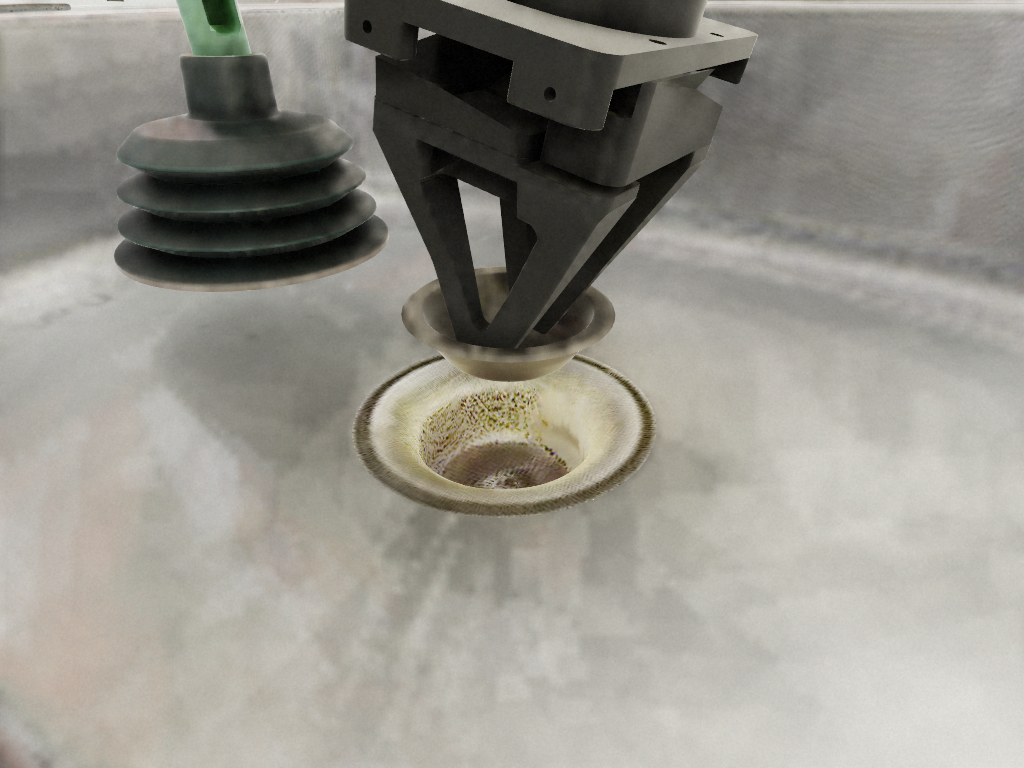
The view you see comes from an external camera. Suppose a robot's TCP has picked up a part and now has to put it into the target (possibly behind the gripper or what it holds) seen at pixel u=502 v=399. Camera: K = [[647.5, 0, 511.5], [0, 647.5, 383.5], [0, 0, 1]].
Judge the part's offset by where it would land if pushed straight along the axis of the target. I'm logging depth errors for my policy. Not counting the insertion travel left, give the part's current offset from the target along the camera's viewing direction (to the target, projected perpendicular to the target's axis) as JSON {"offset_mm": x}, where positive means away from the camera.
{"offset_mm": 24.6}
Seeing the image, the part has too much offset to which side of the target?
The right
